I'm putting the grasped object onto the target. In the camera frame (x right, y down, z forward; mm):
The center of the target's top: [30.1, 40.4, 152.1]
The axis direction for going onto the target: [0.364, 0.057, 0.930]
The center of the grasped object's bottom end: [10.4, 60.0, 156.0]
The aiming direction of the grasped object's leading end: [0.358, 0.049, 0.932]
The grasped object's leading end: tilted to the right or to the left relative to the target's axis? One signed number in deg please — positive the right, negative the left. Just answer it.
0

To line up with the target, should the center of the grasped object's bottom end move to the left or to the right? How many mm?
20.3 mm right

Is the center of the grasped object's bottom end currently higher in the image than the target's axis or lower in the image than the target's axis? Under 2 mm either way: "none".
Lower

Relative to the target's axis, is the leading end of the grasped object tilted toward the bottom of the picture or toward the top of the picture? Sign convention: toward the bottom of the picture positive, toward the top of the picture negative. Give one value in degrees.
0
